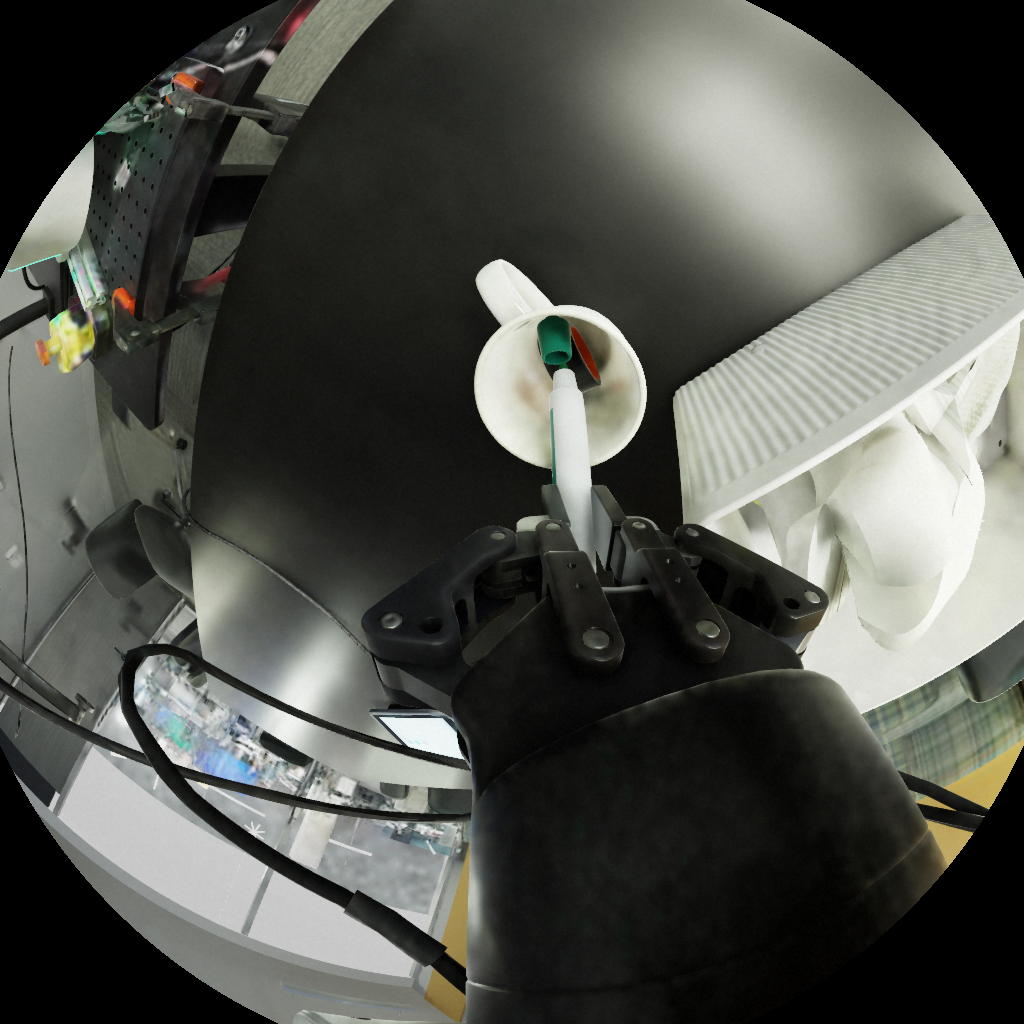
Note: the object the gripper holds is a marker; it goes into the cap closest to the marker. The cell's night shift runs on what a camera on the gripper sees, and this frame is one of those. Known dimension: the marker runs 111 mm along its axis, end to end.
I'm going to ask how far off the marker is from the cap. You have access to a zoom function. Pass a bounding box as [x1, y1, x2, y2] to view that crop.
[480, 320, 610, 450]
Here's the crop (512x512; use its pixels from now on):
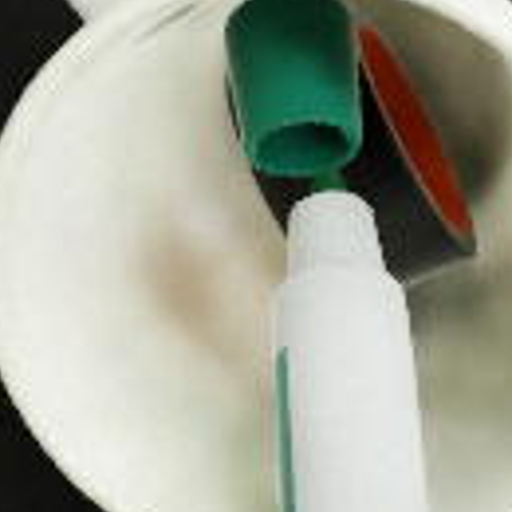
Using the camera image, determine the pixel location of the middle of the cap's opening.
x=302, y=148
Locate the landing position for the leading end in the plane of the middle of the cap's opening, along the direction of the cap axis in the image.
x=323, y=134
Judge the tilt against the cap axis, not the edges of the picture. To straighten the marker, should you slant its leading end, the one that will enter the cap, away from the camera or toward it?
toward
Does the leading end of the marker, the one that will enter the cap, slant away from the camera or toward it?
away
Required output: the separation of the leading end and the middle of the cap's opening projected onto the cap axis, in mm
6.7
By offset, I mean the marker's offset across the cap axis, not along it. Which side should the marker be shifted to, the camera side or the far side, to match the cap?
The far side, 3.3 mm.
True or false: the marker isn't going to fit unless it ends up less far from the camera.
False
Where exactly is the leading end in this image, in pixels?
x=327, y=175
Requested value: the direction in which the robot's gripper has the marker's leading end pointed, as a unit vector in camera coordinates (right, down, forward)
[0.00, -0.95, 0.30]
